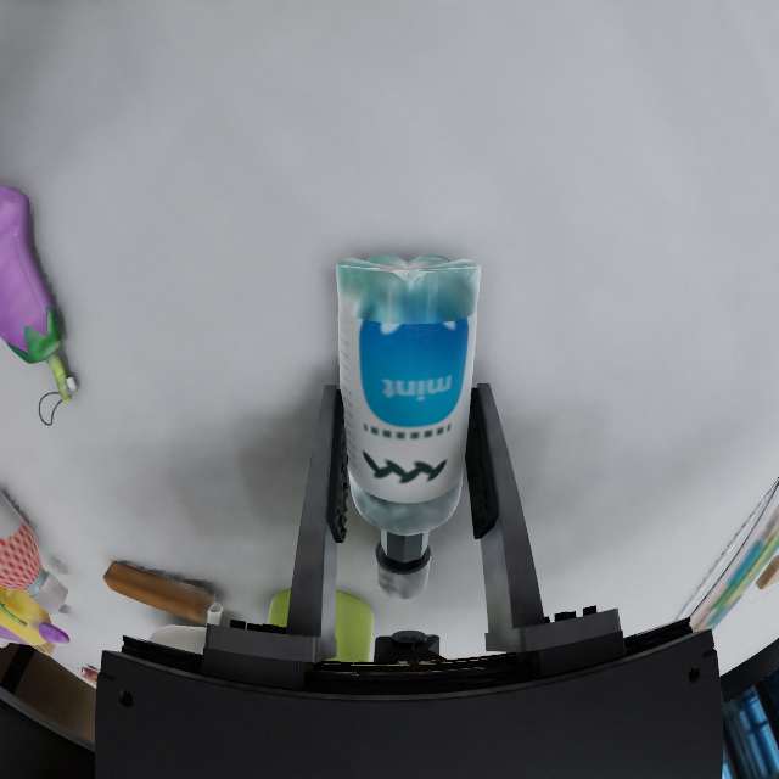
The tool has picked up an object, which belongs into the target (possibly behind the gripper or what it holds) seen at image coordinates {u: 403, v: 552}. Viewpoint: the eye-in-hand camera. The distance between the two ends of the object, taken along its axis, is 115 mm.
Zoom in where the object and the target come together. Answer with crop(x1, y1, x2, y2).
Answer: crop(330, 430, 520, 620)
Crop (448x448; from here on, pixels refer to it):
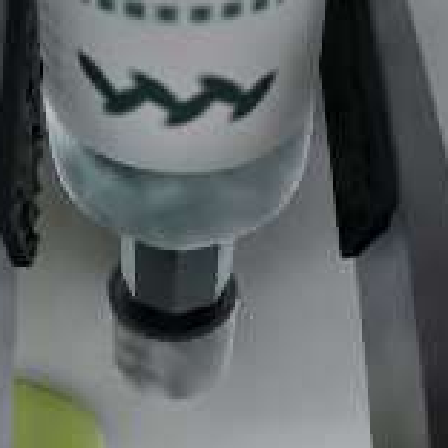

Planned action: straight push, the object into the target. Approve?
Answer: Not yet. Move the object 1.9 mm to the far side. Then guide it straight in.

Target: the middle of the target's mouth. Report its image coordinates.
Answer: [172, 289]

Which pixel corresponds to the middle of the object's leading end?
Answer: [176, 273]

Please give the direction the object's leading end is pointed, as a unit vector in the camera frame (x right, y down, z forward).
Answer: [0.01, 0.90, 0.44]

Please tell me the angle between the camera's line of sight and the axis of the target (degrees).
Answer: 38 degrees

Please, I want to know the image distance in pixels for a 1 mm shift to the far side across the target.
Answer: 4.1

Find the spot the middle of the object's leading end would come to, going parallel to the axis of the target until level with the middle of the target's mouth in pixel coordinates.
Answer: [175, 297]

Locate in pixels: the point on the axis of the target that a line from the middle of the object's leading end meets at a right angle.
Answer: [173, 265]

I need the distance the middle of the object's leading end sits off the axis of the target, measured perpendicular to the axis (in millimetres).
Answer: 2.0 mm

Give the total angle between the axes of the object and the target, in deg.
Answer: 2 degrees
